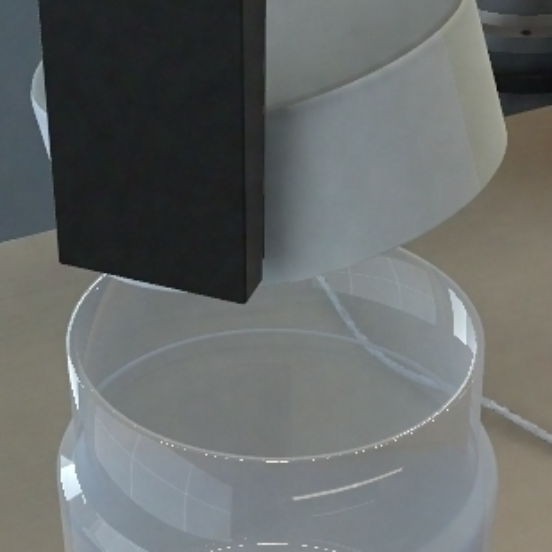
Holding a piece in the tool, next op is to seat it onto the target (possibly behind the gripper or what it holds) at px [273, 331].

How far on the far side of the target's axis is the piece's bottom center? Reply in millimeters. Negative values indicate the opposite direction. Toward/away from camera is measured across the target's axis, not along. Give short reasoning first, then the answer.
Bottom at (285, 179), target at (273, 331)
Gap along the axis ≈ 17.2 mm
Pushed straight on, it lands at (284, 269)
Its miss has a component of 62.0 px farther from the camera
Scale that way ≈ 3.58 px/mm
Offset = 62.0 / 3.58 = 17.3 mm
Final answer: +17.3
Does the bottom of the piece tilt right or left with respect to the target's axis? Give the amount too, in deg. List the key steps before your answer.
Bottom at (285, 179)
10 mm back along its center line: (271, 122)
If it were straight, that would be at (286, 123)
The difference has a component of 15.4 px left
At about 6.48 px/mm, that's 15.4 / 6.48 = 2.4 mm
Its rear end leans asin(2.4 / 10) = 14° that way, so its bottom points right
Final answer: 14 degrees right
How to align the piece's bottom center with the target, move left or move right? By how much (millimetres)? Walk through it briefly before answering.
Bottom at (285, 179), target at (273, 331)
Gap along the axis ≈ 17.2 mm
Pushed straight on, it lands at (284, 269)
Its miss has a component of 11.0 px right
Scale that way ≈ 6.33 px/mm
Offset = 11.0 / 6.33 = 1.7 mm
Final answer: 1.7 mm left
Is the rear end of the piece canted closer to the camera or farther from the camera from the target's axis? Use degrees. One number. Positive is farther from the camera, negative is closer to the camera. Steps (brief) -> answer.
If it were straight, the piece would be seen about 59° from end-on
It's seen about 65° from end-on
Its rear end leans 65 - 59 = 6° farther from the camera, so its bottom points closer to the camera
Final answer: +6
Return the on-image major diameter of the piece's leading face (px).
442
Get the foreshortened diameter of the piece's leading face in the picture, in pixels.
188
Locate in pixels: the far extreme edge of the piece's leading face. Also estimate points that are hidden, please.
(290, 91)
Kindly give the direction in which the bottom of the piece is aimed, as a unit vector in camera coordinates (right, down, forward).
[0.28, 0.86, 0.43]
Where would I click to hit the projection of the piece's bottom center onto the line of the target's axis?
(273, 238)
